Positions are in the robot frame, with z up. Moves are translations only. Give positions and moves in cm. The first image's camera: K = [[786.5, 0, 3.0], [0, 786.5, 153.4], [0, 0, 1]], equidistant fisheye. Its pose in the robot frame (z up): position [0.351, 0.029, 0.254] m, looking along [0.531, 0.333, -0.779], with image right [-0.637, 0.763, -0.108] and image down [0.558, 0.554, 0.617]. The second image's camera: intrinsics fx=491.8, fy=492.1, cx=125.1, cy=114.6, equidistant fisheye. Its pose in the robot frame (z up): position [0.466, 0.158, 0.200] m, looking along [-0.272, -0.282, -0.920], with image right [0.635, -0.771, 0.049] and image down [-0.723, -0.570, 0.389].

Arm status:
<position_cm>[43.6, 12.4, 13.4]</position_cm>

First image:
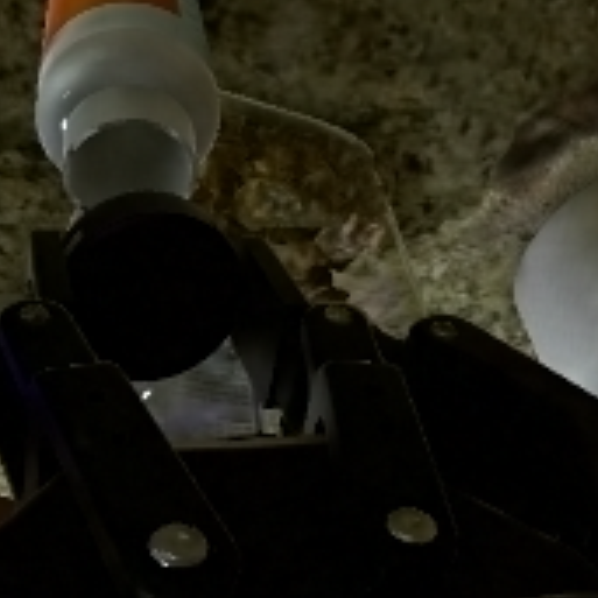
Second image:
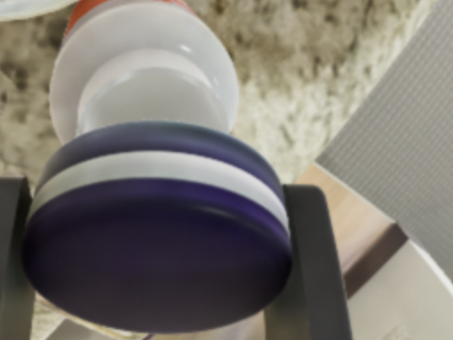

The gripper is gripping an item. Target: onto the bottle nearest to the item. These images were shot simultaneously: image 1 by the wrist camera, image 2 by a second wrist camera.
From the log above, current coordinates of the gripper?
[43.6, 12.4, 13.4]
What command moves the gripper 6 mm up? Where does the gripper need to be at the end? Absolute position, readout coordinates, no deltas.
[43.6, 12.4, 14.0]
